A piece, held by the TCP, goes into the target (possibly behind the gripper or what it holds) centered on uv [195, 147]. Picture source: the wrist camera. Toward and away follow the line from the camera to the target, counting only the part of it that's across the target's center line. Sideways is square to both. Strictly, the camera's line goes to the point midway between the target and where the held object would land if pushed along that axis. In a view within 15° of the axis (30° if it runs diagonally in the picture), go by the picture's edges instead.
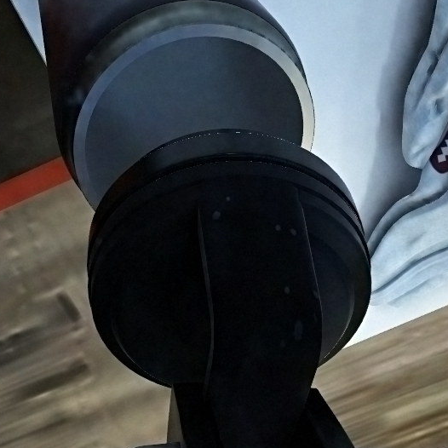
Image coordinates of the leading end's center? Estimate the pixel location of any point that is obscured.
(220, 230)
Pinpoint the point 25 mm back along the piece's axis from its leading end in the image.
(227, 288)
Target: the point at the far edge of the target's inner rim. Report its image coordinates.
(231, 229)
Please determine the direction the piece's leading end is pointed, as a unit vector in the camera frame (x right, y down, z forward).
[-0.01, -0.67, 0.74]
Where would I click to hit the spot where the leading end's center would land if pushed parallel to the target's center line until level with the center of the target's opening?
(200, 184)
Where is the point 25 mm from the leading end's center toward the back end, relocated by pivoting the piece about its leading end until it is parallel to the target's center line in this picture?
(242, 281)
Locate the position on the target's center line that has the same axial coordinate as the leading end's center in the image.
(216, 190)
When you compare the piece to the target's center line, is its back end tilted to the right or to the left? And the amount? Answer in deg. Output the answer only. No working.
10° left
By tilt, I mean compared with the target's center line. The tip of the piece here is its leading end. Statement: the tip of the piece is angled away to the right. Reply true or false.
true
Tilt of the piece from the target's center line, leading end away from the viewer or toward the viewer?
toward
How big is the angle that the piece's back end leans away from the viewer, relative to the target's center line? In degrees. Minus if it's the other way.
+2
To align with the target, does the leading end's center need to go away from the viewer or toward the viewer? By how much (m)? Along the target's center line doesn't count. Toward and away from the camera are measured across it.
0.0135 m toward
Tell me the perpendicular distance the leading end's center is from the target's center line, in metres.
0.0139
